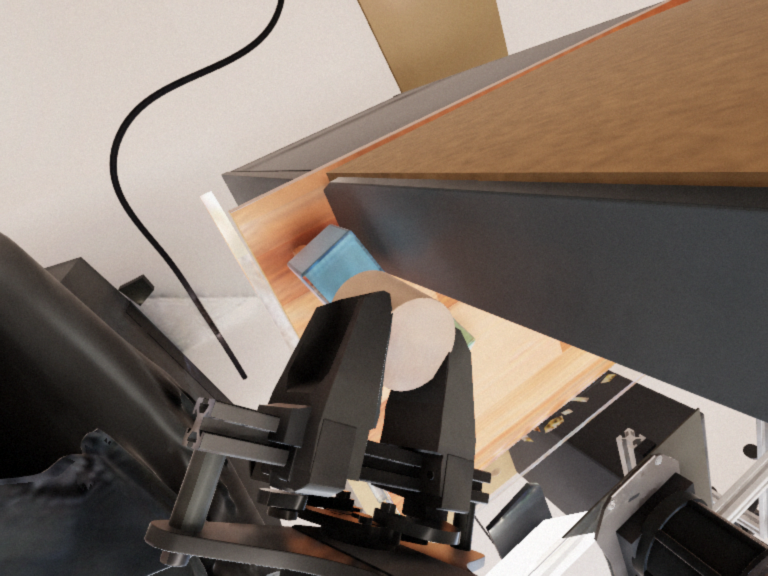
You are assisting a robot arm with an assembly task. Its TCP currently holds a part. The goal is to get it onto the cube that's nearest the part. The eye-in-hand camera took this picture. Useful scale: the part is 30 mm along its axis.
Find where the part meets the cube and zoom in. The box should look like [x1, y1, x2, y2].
[180, 130, 480, 430]
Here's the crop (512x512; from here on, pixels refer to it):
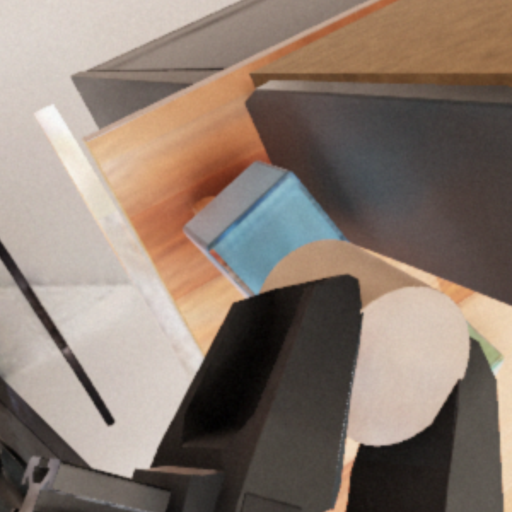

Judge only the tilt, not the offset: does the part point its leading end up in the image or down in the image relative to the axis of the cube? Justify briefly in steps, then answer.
Leading end at (320, 308)
20 mm back along its center line: (371, 346)
If it were straight, that would be at (364, 340)
The difference has a component of 7.9 px down in the image
At about 5.25 px/mm, that's 7.9 / 5.25 = 1.5 mm
Its tail end leans asin(1.5 / 20) = 4° that way, so its leading end points up in the image
So: up

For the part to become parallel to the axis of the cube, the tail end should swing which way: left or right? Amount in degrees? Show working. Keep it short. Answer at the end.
Leading end at (320, 308)
20 mm back along its center line: (371, 346)
If it were straight, that would be at (364, 340)
The difference has a component of 7.9 px right
At about 5.07 px/mm, that's 7.9 / 5.07 = 1.6 mm
Its tail end leans asin(1.6 / 20) = 5° that way, so its leading end points left
So: 5° left

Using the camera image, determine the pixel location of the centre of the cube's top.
(285, 250)

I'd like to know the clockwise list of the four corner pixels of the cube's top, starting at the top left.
(204, 249), (291, 168), (358, 251), (279, 328)

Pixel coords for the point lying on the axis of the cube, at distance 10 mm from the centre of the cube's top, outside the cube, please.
(299, 258)

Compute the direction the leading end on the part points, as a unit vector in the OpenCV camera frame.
[-0.49, -0.30, 0.82]

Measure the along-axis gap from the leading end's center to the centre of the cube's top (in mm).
46.1

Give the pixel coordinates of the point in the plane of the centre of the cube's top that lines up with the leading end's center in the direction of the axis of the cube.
(250, 258)
